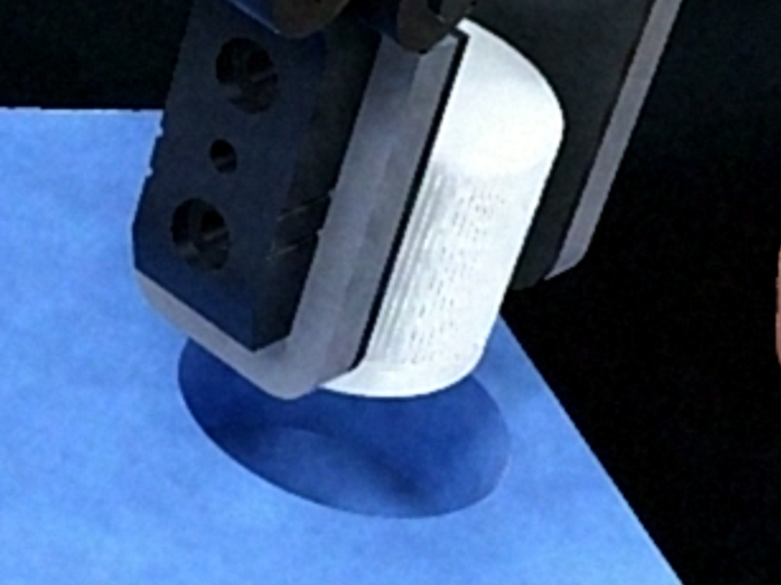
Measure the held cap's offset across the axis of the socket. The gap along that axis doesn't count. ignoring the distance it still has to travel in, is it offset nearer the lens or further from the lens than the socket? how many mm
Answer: further from the lens, 4 mm
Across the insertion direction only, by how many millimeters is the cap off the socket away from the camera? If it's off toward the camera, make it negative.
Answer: +4 mm
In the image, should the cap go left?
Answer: No
